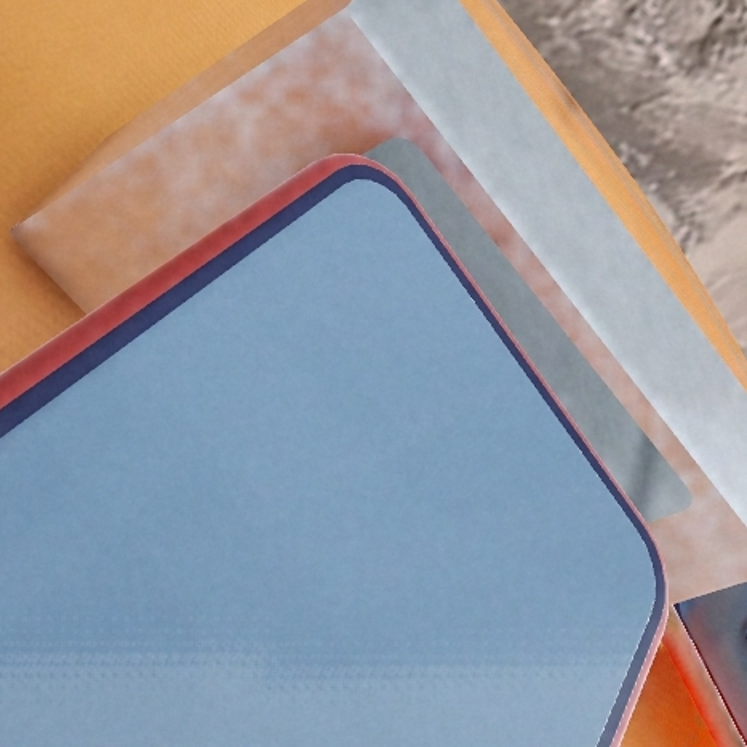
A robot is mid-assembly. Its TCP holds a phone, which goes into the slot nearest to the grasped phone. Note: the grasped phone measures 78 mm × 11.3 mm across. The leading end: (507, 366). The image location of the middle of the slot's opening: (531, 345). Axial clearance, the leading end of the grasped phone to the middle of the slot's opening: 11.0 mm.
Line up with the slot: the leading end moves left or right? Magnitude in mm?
2.6 mm right
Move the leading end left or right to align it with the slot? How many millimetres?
2.6 mm right
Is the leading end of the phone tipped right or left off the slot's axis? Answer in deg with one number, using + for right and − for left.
+15
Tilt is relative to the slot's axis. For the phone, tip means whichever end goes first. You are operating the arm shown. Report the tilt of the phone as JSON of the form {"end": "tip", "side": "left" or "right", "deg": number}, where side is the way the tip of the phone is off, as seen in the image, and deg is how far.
{"end": "tip", "side": "right", "deg": 15}
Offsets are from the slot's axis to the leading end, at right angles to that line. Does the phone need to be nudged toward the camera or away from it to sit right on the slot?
Away from it
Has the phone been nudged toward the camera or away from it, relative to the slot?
Toward it
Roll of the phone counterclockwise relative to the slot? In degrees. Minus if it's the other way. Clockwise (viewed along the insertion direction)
+5
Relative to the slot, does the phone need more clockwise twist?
Yes.
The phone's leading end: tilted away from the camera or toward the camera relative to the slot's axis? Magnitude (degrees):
2° away
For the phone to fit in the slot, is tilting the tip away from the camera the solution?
No
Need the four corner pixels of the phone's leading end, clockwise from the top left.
(347, 189), (394, 157), (669, 544), (613, 561)
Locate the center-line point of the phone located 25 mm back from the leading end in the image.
(422, 477)
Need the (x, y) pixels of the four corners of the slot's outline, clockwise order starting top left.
(340, 167), (405, 129), (701, 504), (636, 527)
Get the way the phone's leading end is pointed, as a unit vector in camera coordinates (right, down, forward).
[0.42, -0.36, 0.83]
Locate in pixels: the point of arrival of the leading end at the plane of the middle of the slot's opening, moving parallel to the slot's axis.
(520, 317)
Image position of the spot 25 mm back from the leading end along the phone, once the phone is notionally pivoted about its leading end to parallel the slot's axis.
(472, 502)
